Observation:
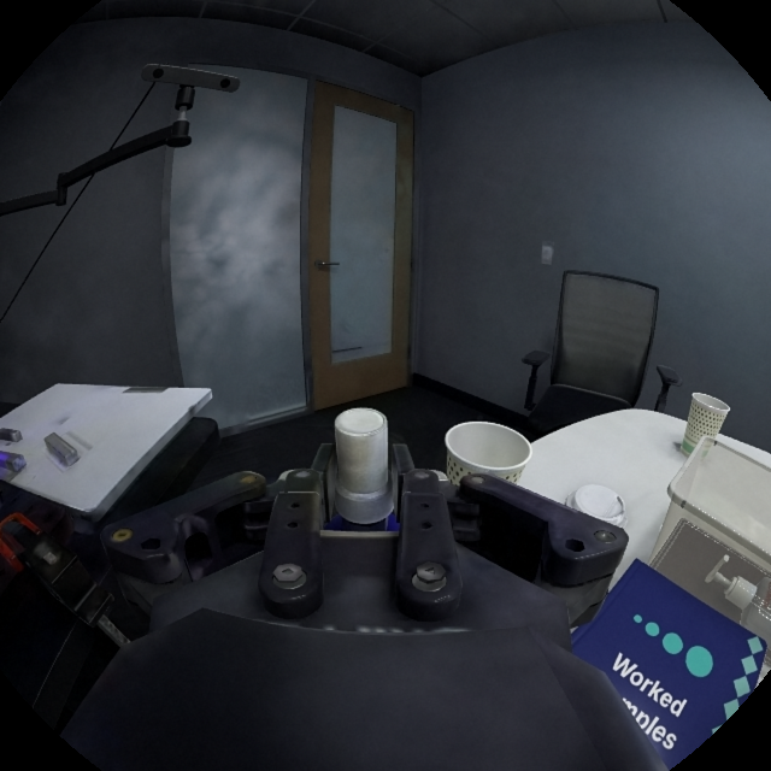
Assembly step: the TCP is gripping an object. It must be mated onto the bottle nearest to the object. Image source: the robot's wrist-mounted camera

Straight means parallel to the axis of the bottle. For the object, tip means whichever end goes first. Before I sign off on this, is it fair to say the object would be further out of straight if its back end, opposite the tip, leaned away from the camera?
No
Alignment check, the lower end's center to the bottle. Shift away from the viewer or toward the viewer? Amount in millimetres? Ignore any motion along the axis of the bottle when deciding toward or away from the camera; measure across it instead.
toward, 0.3 mm
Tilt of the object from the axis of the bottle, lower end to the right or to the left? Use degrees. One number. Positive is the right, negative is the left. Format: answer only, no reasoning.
1
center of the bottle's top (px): [365, 510]
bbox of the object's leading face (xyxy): [335, 482, 394, 524]
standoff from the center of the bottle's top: 5.6 mm
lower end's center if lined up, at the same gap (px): [365, 502]
